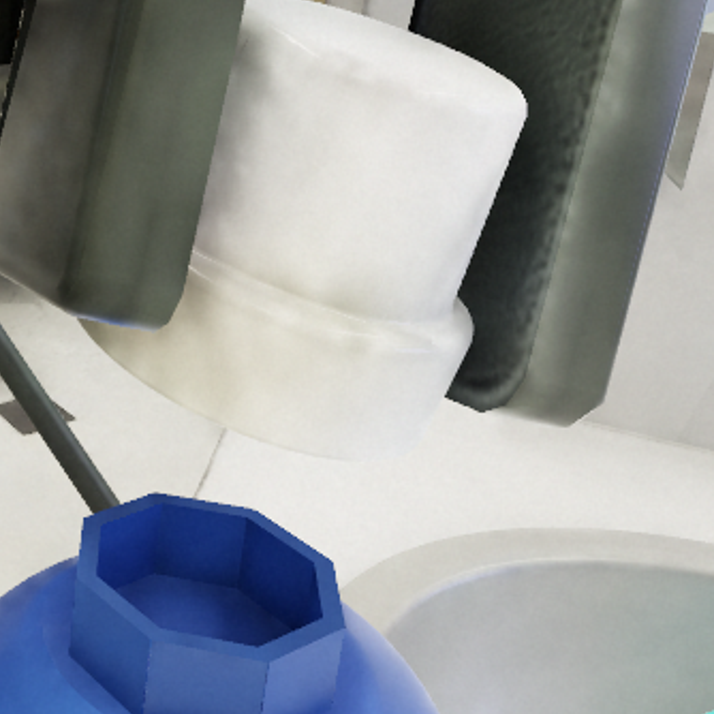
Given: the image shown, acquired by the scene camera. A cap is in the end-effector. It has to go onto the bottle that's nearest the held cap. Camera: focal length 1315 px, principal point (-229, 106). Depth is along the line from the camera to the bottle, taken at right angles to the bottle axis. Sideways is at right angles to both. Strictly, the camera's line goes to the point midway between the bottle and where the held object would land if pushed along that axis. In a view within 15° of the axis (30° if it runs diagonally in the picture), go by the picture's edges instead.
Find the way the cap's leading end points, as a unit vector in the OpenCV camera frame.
[-0.26, 0.91, 0.32]

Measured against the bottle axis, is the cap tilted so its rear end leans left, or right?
right

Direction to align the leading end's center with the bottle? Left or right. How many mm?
0 mm

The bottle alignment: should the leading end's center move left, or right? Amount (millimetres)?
0 mm

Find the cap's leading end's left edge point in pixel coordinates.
(66, 284)

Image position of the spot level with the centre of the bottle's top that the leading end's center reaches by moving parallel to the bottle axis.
(207, 569)

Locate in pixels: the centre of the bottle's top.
(206, 568)

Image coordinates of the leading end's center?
(236, 354)
